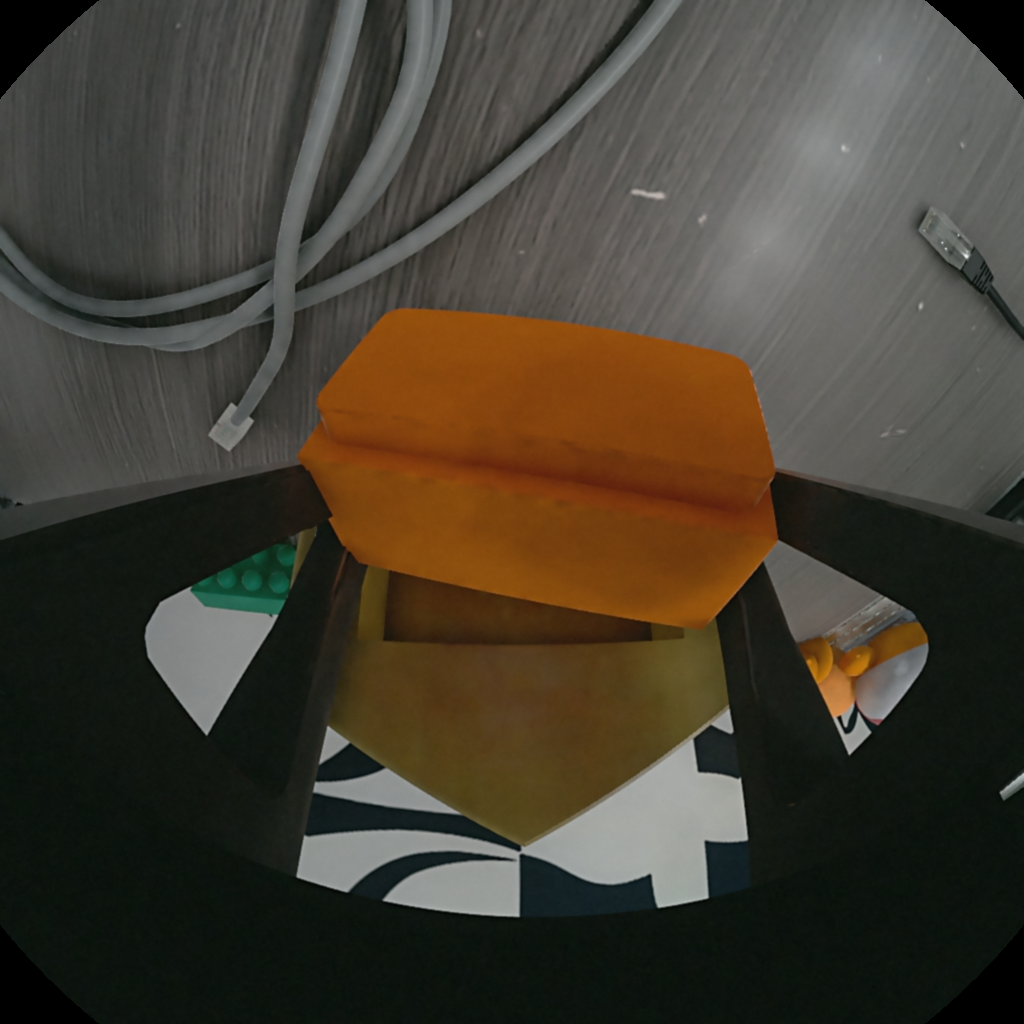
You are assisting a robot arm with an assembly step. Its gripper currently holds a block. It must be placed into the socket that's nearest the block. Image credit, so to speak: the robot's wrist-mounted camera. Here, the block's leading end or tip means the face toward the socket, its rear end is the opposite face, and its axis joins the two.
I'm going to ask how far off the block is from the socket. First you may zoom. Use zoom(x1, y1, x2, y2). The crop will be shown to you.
zoom(120, 300, 660, 840)
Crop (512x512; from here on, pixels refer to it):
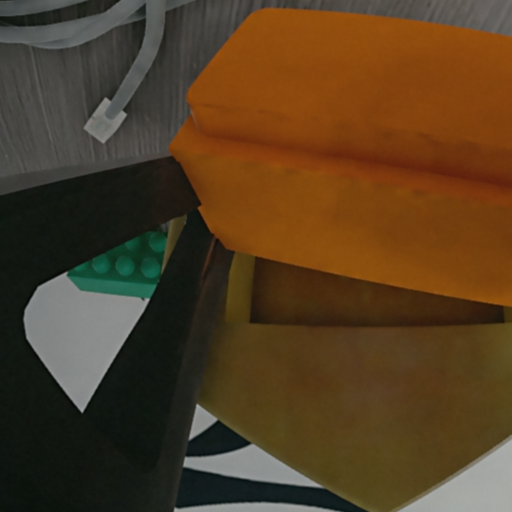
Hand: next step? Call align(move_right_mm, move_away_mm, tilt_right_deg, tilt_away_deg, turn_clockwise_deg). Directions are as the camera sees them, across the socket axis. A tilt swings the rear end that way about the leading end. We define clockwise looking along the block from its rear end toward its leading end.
align(-2.0, -4.1, 3, -10, -13)
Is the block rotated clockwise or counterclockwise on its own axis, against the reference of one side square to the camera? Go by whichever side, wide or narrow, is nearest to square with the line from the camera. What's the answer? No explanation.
clockwise
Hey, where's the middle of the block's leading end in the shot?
(397, 209)
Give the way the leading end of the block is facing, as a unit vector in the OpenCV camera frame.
[0.00, 0.60, 0.80]
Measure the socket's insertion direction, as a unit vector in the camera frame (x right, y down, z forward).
[-0.03, 0.45, 0.90]
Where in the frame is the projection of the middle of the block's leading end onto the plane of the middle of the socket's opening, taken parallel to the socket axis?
(393, 230)
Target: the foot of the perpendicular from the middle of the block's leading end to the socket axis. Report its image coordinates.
(384, 226)
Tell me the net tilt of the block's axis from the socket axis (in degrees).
10
